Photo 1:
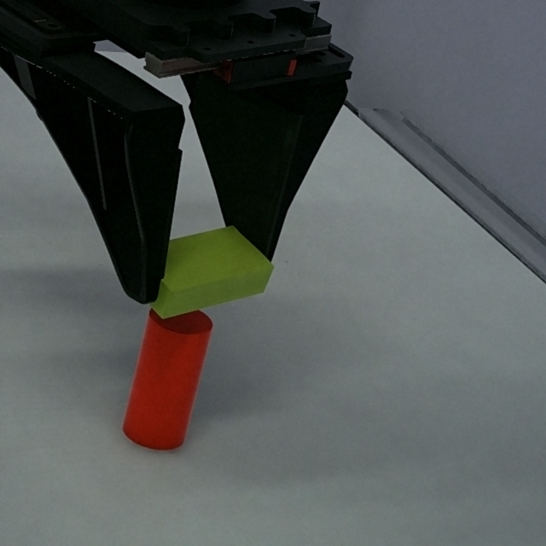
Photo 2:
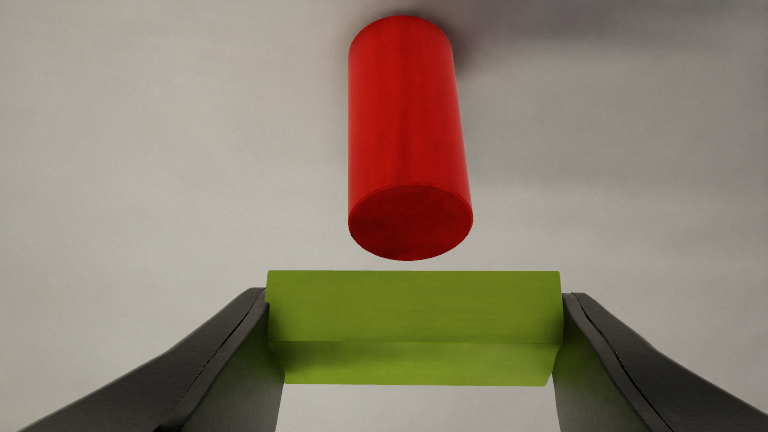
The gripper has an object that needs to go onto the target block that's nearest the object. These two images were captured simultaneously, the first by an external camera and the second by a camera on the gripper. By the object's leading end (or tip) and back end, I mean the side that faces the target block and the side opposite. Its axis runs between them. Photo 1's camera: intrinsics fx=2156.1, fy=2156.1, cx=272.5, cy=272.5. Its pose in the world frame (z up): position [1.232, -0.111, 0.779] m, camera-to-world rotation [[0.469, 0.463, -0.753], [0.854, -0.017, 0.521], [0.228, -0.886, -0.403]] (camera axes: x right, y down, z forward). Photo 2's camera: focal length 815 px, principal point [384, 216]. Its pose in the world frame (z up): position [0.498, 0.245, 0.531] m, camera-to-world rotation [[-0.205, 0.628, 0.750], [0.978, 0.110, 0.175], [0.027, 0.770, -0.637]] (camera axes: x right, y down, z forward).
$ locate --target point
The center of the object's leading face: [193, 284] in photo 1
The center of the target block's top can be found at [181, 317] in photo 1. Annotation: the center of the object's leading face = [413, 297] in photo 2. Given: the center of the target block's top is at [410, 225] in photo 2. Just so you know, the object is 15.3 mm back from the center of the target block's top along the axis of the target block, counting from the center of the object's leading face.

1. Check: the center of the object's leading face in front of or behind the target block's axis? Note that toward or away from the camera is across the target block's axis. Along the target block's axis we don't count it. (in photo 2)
Behind
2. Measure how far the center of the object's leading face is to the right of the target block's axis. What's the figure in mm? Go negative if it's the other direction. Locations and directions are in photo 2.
-0.3
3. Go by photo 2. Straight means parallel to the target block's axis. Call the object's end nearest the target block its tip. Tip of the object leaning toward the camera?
Yes
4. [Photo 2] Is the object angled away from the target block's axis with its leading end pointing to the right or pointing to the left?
Right
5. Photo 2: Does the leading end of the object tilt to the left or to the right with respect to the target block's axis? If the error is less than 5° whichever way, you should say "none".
none
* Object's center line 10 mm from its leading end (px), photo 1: [201, 263]
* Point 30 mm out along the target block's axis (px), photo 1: [198, 246]
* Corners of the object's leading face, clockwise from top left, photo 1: [121, 275], [223, 251], [264, 293], [162, 319]
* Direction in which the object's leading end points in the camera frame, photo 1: [-0.32, 0.77, 0.56]
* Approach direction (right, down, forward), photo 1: [-0.23, 0.89, 0.40]
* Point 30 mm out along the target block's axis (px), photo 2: [419, 360]
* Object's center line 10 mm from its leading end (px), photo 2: [413, 349]
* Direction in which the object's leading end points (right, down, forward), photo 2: [0.02, -0.89, 0.46]
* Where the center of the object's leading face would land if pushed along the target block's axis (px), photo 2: [409, 232]
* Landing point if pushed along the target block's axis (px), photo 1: [184, 320]
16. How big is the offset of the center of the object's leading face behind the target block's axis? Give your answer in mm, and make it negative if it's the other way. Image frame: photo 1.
-1.9
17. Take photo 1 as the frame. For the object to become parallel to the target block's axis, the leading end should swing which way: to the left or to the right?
Right
